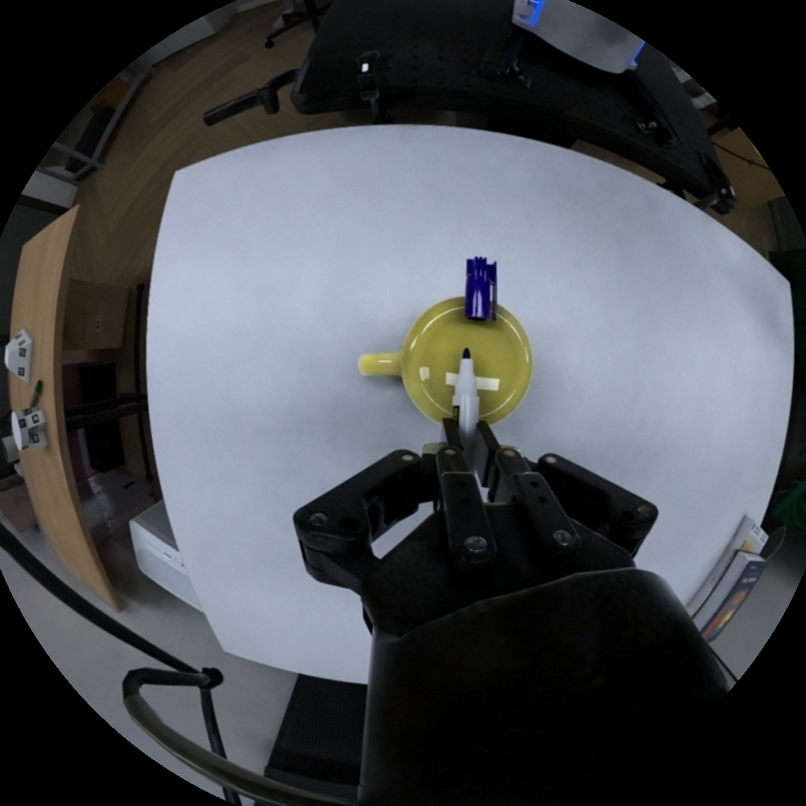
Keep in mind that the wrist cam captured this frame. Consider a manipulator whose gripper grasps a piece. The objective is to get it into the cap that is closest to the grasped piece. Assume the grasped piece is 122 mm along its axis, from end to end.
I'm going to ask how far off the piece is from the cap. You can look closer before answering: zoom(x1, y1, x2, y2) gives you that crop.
zoom(410, 290, 520, 400)
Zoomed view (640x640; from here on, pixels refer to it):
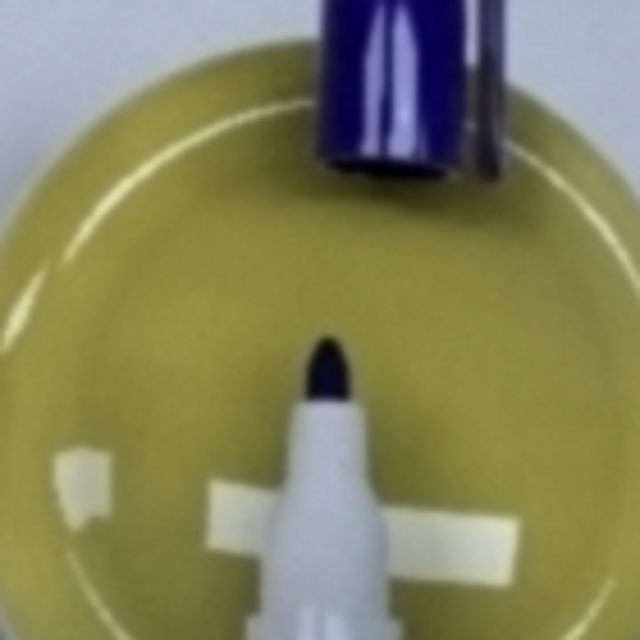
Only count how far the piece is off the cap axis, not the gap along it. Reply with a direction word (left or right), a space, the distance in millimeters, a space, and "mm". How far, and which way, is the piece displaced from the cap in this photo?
left 5 mm
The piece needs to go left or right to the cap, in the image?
Right
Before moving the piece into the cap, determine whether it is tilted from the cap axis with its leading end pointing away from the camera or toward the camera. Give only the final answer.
Away
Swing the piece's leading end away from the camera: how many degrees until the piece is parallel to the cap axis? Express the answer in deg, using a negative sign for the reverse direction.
-12.2
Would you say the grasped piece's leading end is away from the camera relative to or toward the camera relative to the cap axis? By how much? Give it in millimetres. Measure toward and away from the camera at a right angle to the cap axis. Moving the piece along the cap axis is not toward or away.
Can't tell exactly from this view: somewhere between 11 mm toward and 4 mm away. A closer look or another angle would help.
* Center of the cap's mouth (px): (387, 169)
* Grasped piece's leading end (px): (328, 335)
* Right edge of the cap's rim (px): (450, 174)
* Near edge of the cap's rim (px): (388, 160)
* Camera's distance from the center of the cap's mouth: 18.4 cm
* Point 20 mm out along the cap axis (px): (376, 360)
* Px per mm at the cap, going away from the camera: 1.3
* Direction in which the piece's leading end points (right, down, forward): [0.04, -1.00, 0.06]
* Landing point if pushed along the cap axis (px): (338, 156)
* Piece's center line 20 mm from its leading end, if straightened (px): (314, 534)
